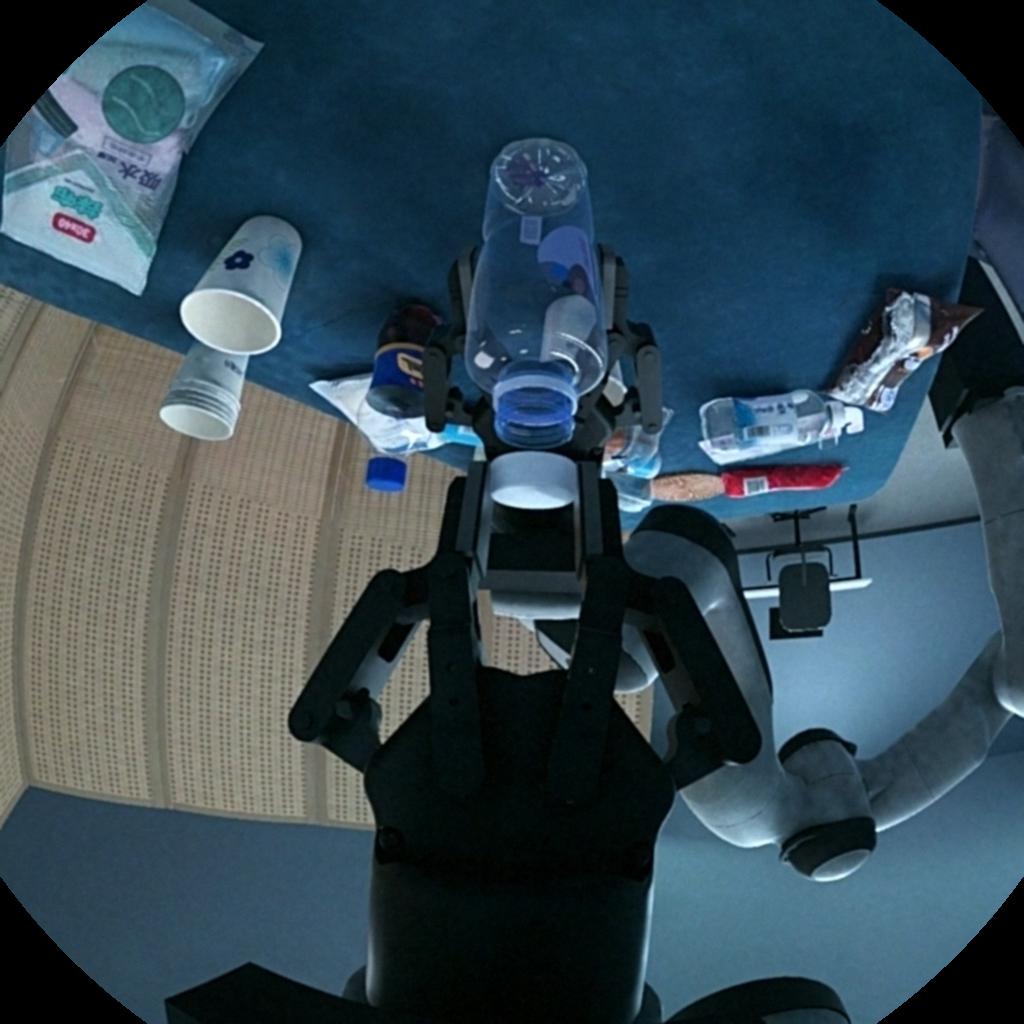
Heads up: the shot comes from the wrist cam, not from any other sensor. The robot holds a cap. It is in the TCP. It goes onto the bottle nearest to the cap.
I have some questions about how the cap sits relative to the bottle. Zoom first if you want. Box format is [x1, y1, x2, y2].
[440, 390, 600, 550]
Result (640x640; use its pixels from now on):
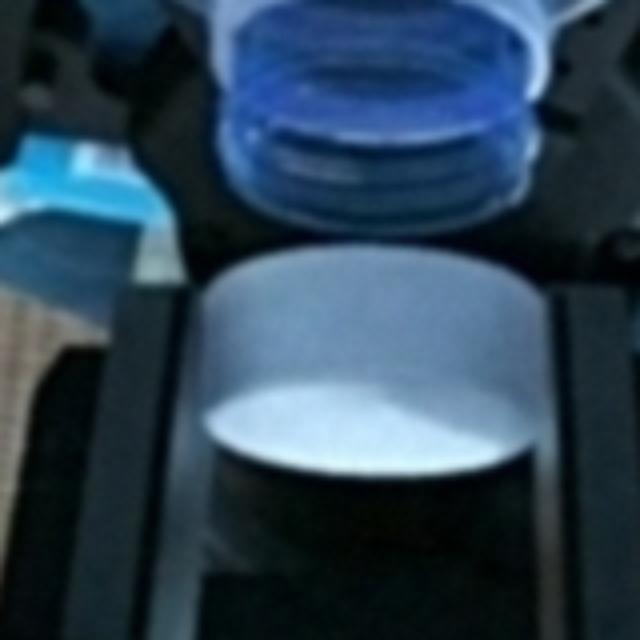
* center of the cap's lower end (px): (375, 308)
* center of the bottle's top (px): (377, 176)
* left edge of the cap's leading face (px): (204, 303)
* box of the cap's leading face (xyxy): [204, 244, 546, 362]
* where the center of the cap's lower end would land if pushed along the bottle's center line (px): (378, 203)
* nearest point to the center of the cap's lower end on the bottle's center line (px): (373, 284)
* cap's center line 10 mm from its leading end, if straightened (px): (372, 412)

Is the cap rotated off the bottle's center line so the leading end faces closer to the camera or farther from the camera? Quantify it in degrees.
closer, 1.1°

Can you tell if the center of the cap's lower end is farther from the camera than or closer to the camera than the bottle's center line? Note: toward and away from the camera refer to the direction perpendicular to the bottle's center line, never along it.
farther
